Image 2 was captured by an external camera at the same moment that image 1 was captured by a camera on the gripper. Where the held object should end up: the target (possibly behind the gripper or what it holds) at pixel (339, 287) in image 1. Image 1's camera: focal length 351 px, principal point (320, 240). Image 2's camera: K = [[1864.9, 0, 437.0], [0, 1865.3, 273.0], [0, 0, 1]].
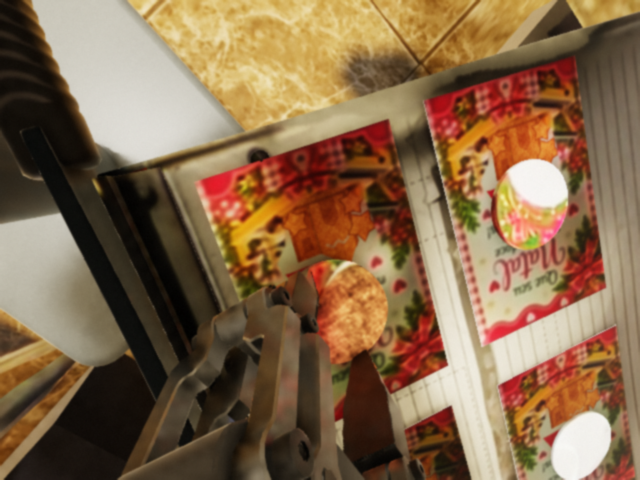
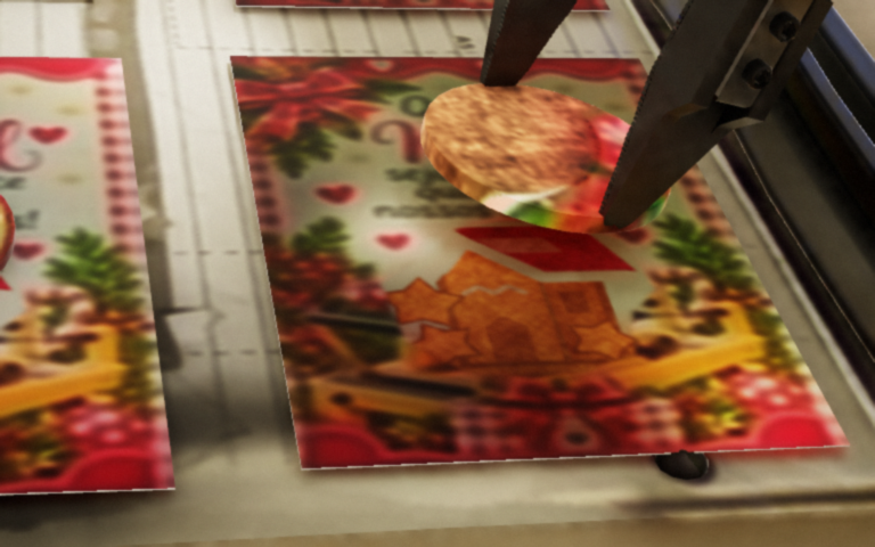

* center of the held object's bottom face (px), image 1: (333, 311)
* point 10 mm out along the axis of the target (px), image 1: (345, 292)
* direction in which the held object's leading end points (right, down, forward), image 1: [-0.13, -0.20, 0.97]
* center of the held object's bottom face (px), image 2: (544, 163)
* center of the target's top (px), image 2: (501, 225)
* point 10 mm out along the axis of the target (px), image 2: (507, 184)
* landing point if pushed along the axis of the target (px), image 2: (536, 209)
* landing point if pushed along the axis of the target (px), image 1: (327, 303)

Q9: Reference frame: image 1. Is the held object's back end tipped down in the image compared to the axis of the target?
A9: yes

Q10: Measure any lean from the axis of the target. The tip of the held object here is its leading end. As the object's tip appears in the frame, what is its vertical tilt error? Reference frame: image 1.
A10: Tip tilted up

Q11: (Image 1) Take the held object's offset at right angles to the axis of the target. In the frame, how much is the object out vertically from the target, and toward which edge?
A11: 8.5 mm, toward the bottom edge

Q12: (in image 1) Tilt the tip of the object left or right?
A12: Left

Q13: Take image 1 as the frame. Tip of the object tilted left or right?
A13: Right

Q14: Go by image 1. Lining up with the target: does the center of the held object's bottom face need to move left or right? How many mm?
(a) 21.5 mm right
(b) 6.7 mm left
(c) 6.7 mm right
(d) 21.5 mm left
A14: c

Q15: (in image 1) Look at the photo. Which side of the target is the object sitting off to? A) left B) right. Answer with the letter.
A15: A
